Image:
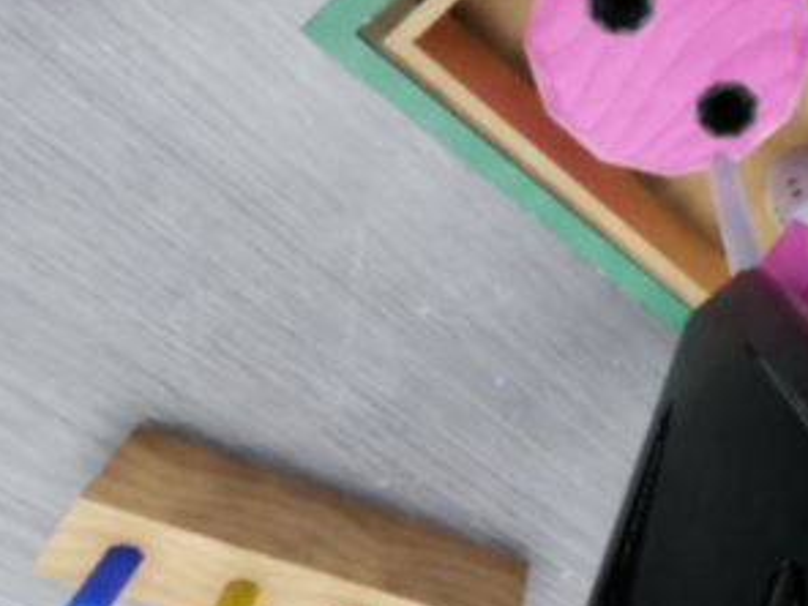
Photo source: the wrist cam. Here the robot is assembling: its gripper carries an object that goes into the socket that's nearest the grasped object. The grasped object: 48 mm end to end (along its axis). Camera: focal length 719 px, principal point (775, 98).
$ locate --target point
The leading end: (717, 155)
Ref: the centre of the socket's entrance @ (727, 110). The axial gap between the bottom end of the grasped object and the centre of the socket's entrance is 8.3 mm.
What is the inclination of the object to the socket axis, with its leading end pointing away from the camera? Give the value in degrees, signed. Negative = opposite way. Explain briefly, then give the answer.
Leading end at (717, 155)
30 mm back along its center line: (747, 267)
If it were straight, that would be at (740, 273)
The difference has a component of 4.0 px nearer to the camera
At about 7.3 px/mm, that's 4.0 / 7.3 = 0.5 mm
Its rear end leans asin(0.5 / 30) = 1° that way, so its leading end points further from the camera
So: 1
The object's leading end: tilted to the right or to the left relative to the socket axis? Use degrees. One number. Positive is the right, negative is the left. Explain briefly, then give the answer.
Leading end at (717, 155)
30 mm back along its center line: (747, 267)
If it were straight, that would be at (740, 273)
The difference has a component of 8.7 px to the right
At about 8.86 px/mm, that's 8.7 / 8.86 = 1.0 mm
Its rear end leans asin(1.0 / 30) = 2° that way, so its leading end points to the left
So: -2
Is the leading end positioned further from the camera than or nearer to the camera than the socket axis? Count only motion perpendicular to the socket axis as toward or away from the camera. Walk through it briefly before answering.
Leading end at (717, 155), socket at (727, 110)
Gap along the axis ≈ 8.3 mm
Pushed straight in, it lands at (713, 132)
Its miss has a component of 18.6 px further from the camera
Scale that way ≈ 5.65 px/mm
Offset = 18.6 / 5.65 = 3.3 mm
So: further
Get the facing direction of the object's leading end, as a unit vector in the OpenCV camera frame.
[-0.19, -0.35, 0.92]
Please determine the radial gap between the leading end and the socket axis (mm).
4.4 mm
